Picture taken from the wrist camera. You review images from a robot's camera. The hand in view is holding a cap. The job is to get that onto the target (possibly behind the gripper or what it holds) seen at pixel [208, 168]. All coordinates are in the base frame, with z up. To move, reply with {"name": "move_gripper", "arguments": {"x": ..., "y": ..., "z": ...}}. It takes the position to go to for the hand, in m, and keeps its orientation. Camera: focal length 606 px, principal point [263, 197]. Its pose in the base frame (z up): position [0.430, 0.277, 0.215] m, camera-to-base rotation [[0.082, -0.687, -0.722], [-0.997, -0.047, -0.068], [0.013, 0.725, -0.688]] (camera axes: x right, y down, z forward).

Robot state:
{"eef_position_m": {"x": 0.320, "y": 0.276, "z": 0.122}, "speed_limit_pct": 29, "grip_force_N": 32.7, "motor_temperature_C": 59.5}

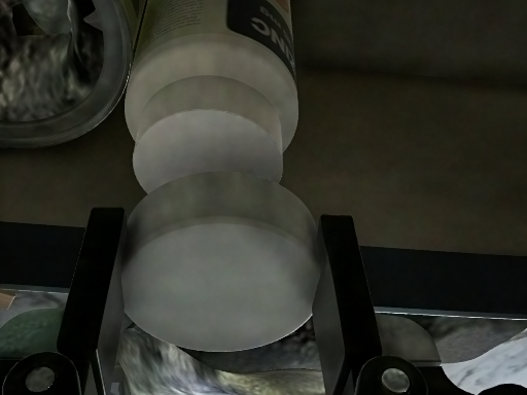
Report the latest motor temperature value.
59.5 C
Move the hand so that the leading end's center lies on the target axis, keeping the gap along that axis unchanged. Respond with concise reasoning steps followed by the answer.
Now at {"x": 0.320, "y": 0.276, "z": 0.122}
Move by {"x": 0.000, "y": 0.005, "z": 0.000}
x: 0.320 + 0.000 = 0.320
y: 0.276 + 0.005 = 0.281
z: 0.122 + 0.000 = 0.122
Answer: {"name": "move_gripper", "arguments": {"x": 0.320, "y": 0.281, "z": 0.122}}
